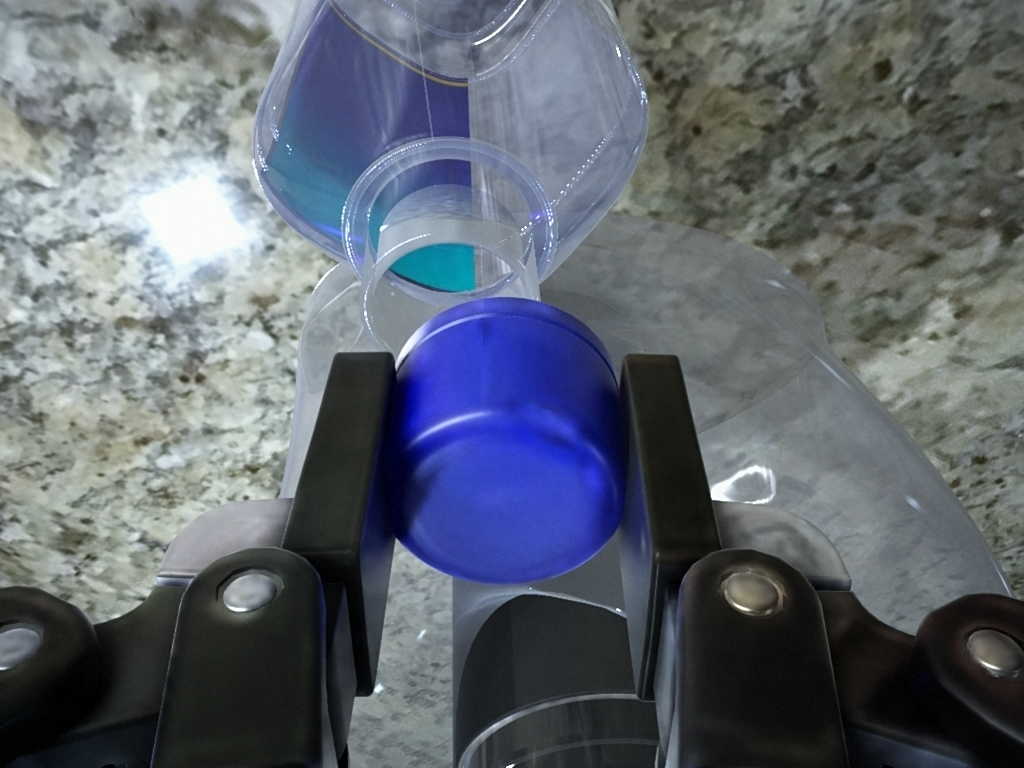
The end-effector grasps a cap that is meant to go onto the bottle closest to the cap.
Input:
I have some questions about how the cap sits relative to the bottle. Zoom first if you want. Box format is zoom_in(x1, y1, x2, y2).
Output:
zoom_in(320, 100, 840, 620)
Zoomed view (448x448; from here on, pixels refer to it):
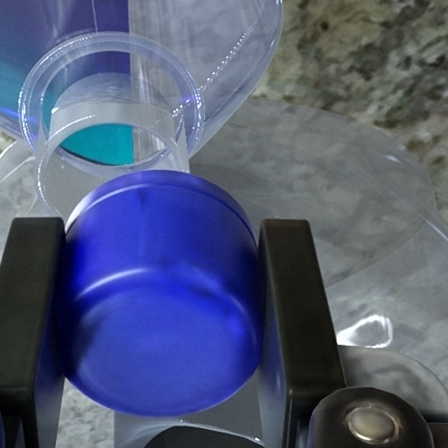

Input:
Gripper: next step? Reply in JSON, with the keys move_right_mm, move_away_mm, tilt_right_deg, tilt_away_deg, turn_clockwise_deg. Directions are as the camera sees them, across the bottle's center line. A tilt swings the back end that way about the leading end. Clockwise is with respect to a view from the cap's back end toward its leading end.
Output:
{"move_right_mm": -7.1, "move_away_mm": -7.2, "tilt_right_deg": 3, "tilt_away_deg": 4, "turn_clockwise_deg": 0}

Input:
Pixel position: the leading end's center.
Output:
(159, 251)

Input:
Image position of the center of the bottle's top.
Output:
(112, 180)

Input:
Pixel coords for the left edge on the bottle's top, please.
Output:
(33, 183)

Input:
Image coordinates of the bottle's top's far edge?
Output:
(115, 241)

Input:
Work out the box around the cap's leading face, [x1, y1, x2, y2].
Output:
[62, 168, 256, 324]

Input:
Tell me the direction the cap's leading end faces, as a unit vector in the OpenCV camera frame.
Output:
[0.00, -0.59, 0.81]

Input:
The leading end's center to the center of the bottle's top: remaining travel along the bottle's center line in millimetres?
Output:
9 mm

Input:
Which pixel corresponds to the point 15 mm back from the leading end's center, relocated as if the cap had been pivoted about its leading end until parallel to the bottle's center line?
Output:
(163, 319)

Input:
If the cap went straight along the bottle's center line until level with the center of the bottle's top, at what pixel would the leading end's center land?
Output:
(156, 214)
